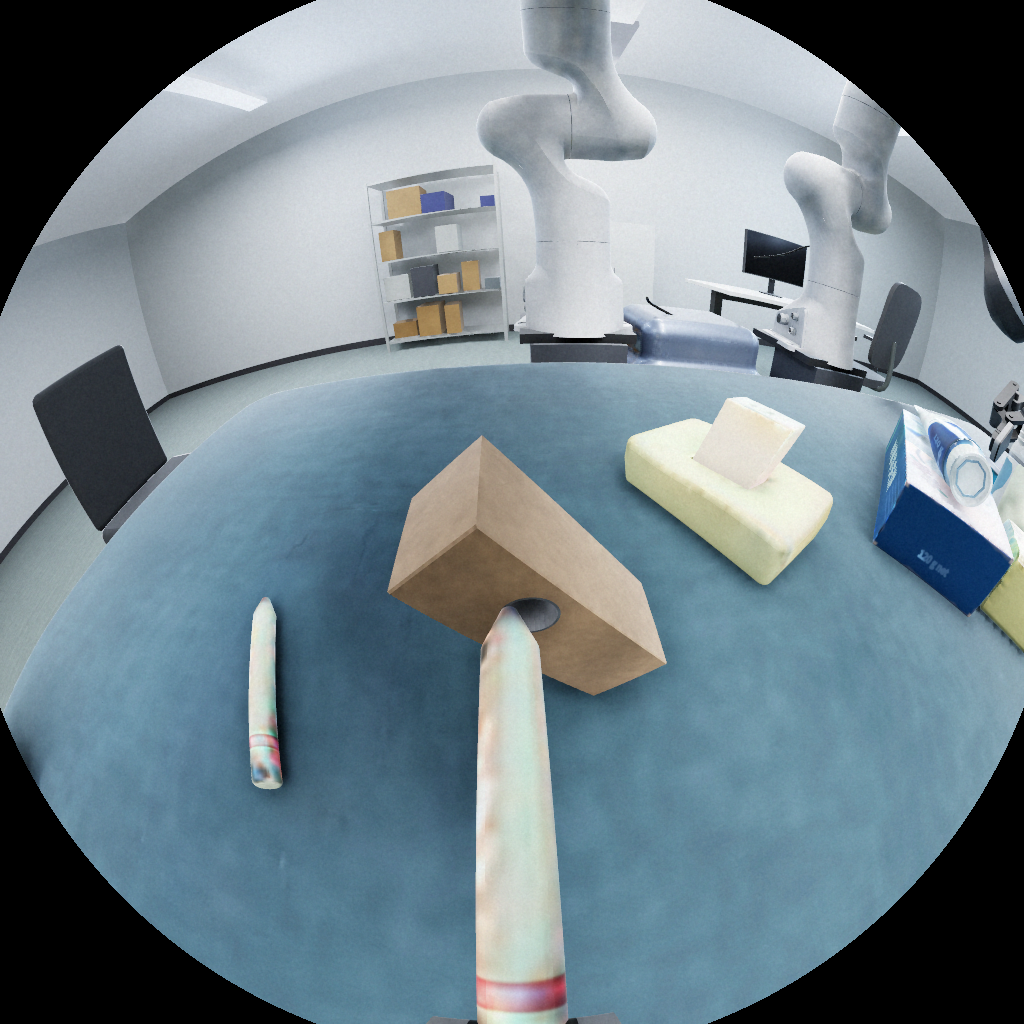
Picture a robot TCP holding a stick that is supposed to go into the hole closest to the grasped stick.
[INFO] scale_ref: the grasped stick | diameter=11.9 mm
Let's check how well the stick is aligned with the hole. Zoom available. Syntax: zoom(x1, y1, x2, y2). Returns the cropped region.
zoom(320, 570, 620, 870)
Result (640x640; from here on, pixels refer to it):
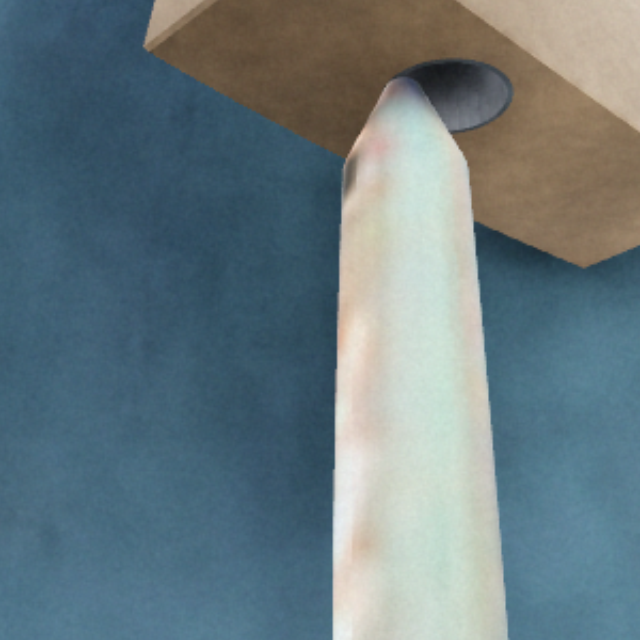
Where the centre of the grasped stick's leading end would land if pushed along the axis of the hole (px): (402, 70)
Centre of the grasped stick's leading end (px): (403, 87)
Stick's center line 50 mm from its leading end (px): (418, 583)
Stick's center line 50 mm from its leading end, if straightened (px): (422, 587)
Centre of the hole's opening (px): (447, 98)
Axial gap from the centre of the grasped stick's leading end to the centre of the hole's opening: 2.2 mm
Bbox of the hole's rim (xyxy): [386, 62, 507, 131]
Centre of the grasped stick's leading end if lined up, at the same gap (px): (448, 115)
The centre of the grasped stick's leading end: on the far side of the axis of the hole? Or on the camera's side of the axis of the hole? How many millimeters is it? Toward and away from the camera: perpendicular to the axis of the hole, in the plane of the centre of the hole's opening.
Camera's side, 5.8 mm
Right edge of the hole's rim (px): (507, 94)
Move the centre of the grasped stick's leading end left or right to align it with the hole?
Right
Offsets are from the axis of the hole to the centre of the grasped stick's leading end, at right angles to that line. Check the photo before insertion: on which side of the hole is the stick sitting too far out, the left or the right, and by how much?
The left, 4.7 mm
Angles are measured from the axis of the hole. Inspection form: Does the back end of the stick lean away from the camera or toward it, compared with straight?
The back end leans 6° toward the camera.
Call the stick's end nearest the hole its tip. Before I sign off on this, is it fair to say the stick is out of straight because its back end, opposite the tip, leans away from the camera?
No
